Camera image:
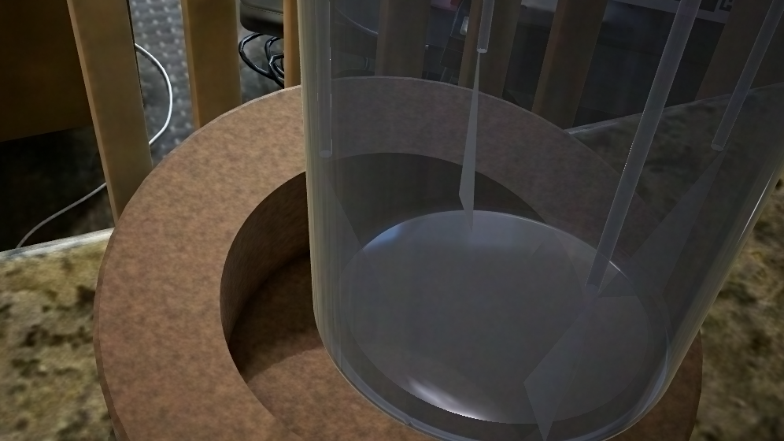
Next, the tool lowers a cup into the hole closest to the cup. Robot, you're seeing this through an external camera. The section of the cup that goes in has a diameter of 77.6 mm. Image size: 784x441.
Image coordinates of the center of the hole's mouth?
(405, 294)
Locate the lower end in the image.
(492, 314)
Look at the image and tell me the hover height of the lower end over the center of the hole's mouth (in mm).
15.6
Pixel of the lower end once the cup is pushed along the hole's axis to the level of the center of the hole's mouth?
(478, 351)
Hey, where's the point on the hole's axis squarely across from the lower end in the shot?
(414, 255)
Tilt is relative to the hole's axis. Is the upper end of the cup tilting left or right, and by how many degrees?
Left, 5 degrees
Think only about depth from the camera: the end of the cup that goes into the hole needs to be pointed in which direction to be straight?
Away from the camera
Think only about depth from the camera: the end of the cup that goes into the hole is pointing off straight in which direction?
Toward the camera
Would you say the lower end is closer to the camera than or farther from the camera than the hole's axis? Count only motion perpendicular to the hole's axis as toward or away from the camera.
closer
